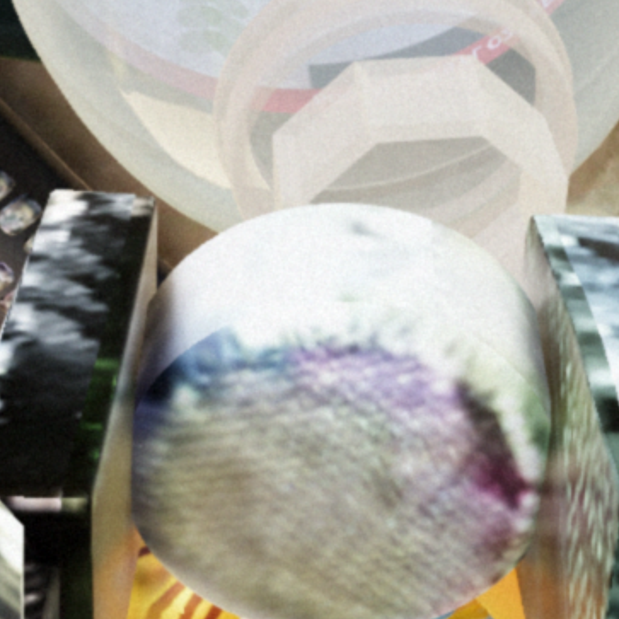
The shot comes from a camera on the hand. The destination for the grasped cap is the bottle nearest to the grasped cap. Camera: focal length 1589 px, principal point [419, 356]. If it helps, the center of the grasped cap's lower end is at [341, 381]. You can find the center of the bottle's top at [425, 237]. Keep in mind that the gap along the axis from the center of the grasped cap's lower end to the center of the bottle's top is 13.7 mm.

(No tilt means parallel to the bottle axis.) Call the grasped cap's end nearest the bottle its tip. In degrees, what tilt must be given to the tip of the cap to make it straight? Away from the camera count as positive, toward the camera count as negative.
-9.8°
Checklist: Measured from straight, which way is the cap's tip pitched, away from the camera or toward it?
The tip is pitched 9.8° away from the camera.
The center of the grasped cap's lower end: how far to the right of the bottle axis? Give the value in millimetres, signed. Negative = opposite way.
-7.5
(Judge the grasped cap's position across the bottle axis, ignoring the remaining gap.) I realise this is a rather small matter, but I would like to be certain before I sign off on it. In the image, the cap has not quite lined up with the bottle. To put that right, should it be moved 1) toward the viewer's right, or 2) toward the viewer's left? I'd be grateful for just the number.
1
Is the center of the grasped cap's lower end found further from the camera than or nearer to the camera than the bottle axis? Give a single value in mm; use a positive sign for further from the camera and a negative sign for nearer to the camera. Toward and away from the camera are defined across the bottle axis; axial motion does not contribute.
-1.6
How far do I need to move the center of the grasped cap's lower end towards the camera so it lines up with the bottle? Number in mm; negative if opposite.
-1.6
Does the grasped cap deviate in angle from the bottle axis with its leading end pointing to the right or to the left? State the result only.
right
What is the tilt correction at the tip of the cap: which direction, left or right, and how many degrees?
Left, 5.5°
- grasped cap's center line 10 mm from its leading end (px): [341, 483]
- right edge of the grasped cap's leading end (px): [548, 350]
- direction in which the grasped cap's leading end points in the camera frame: [-0.04, -0.59, 0.81]
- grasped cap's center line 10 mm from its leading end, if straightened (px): [362, 500]
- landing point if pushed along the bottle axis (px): [317, 243]
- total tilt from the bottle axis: 11.2 degrees
